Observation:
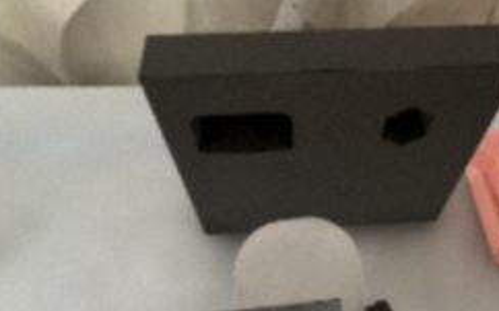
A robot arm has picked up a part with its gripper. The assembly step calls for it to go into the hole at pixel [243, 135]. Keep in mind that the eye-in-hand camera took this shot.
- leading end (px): (294, 224)
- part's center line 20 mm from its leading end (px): (300, 280)
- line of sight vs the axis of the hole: 47 degrees
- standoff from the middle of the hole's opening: 61 mm
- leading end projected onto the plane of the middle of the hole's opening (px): (286, 102)
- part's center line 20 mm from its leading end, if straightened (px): (298, 276)

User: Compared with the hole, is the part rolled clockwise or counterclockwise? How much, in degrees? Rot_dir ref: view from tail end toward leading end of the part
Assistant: counterclockwise, 10 degrees

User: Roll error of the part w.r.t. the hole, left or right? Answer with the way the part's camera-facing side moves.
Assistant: left

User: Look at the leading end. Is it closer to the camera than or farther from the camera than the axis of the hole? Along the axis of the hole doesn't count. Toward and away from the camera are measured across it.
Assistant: closer

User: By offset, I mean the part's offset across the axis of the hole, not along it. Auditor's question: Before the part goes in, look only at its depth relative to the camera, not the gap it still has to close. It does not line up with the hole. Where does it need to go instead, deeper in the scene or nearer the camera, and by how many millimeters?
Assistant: Deeper in the scene, 20 mm

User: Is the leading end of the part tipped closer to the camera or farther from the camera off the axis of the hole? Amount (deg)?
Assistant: closer, 15 degrees

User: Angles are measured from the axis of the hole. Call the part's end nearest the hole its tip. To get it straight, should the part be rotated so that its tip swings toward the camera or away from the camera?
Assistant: Away from the camera
